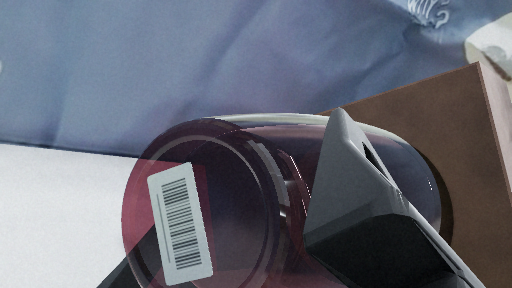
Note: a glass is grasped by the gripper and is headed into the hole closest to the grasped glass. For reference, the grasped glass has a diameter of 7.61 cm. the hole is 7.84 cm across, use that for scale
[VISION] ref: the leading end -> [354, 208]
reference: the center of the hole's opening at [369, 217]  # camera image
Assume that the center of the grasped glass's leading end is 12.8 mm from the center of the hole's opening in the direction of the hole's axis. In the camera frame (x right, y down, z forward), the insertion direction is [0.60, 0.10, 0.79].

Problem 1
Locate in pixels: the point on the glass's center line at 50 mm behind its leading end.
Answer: [310, 211]
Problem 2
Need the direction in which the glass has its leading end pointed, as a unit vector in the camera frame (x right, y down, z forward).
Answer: [0.50, 0.08, 0.86]
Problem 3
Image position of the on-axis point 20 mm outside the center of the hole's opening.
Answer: [349, 217]
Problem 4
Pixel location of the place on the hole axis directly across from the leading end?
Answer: [357, 217]
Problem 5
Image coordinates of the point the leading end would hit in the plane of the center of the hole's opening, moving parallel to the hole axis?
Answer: [367, 208]
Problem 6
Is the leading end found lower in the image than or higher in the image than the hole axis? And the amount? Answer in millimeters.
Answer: Higher, 4.0 mm
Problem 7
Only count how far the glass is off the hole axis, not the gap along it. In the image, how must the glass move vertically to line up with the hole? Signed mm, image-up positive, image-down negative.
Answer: -4.0 mm
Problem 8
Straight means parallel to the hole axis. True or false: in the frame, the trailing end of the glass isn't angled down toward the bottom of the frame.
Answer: False
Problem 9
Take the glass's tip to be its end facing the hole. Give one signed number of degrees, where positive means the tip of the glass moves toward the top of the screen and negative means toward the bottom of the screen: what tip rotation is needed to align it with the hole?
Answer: -1.7
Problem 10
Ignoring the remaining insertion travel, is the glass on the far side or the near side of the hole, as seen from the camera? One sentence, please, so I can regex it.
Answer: It is on the far side.
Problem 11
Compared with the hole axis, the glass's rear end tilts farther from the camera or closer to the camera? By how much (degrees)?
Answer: Closer, 7.2°
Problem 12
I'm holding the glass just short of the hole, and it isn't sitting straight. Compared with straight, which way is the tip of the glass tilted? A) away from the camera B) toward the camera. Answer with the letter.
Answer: A
